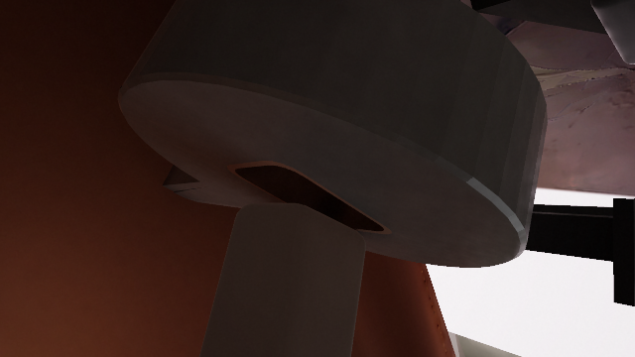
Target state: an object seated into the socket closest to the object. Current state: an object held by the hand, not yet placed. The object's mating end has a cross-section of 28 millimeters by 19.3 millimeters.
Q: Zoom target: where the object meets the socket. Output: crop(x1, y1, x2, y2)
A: crop(150, 97, 410, 357)
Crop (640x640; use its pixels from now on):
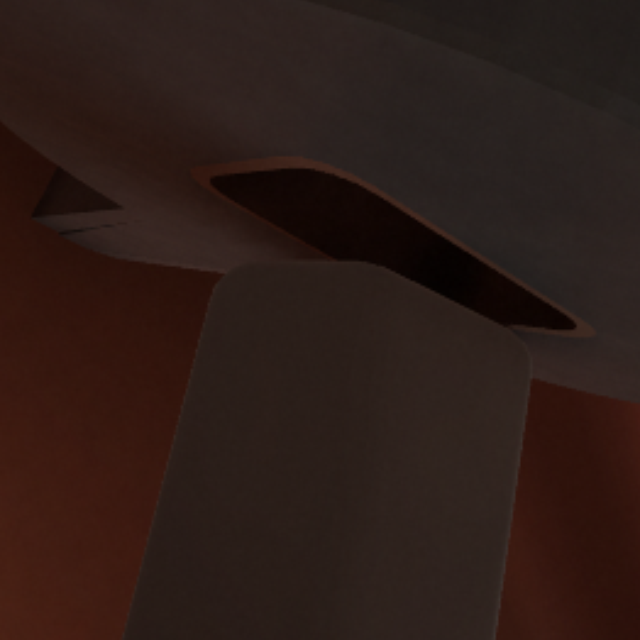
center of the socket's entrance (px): [393, 256]
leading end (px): [388, 294]
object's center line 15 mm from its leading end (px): [355, 466]
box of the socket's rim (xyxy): [190, 163, 597, 334]
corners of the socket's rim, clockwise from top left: [190, 178], [329, 163], [597, 334], [434, 314]
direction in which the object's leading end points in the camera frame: [0.18, -0.94, 0.30]
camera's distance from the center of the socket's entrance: 7.3 cm
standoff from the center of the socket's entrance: 2.0 mm
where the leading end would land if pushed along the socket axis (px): [396, 274]
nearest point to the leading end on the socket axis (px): [385, 278]

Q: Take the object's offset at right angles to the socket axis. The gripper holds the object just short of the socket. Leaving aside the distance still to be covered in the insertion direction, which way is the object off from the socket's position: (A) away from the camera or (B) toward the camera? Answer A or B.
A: A

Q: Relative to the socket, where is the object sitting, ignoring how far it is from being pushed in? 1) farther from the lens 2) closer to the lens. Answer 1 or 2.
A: 1

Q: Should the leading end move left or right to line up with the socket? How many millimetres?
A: left, 0.8 mm

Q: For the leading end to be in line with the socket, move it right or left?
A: left

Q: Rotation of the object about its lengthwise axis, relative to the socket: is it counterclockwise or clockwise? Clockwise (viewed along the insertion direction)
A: clockwise

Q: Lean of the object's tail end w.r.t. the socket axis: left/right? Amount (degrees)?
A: right, 9.8 degrees

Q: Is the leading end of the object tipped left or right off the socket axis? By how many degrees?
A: left, 9.8 degrees
